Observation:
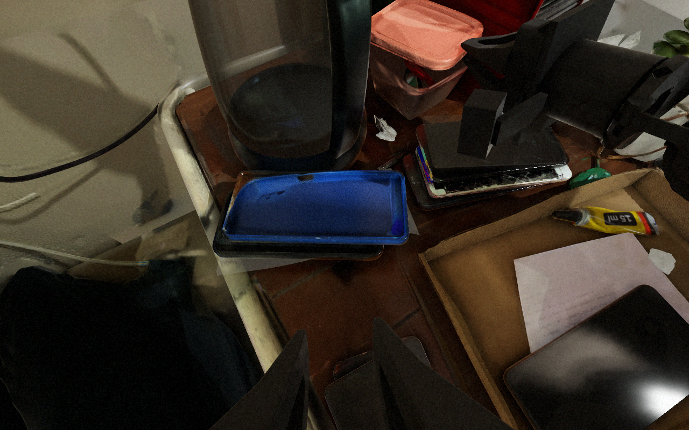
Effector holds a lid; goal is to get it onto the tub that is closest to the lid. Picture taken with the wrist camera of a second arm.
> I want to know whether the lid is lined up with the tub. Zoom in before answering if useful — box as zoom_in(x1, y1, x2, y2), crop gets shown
zoom_in(310, 0, 490, 180)
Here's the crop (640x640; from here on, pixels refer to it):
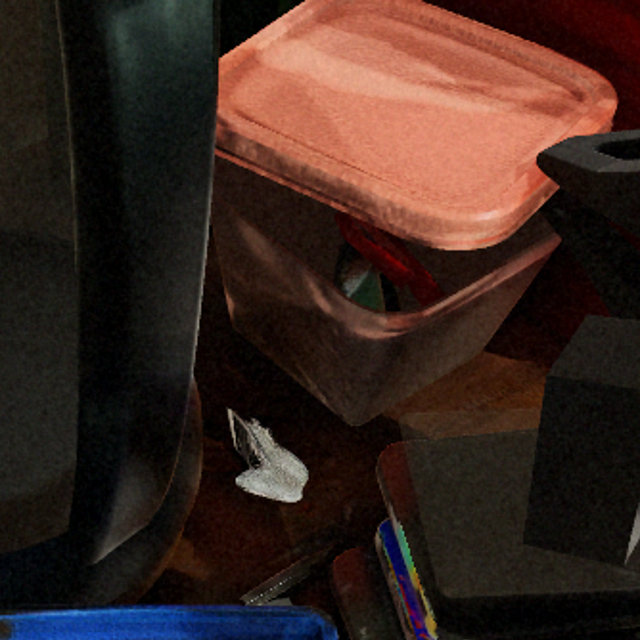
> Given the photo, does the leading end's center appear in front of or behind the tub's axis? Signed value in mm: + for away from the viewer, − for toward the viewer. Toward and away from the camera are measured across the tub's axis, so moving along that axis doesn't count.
-8
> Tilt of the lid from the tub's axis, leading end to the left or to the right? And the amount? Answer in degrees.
1° left
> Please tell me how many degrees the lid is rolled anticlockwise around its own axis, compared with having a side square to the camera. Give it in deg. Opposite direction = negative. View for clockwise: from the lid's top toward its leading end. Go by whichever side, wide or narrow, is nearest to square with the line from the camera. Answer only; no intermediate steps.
-23
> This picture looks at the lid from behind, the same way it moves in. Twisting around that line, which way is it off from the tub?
Counterclockwise.
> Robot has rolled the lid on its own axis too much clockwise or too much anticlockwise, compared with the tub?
anticlockwise
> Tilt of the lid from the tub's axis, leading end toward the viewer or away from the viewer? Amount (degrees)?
3° toward
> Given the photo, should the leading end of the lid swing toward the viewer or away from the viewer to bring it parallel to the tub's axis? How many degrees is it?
3° away
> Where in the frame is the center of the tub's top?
(388, 189)
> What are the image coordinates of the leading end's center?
(399, 119)
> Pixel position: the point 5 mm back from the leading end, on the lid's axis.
(403, 102)
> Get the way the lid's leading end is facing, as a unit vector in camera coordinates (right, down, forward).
[-0.03, 0.51, 0.86]
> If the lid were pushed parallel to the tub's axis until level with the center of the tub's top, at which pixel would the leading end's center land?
(380, 203)
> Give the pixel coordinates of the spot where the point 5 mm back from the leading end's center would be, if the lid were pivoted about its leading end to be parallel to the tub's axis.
(402, 102)
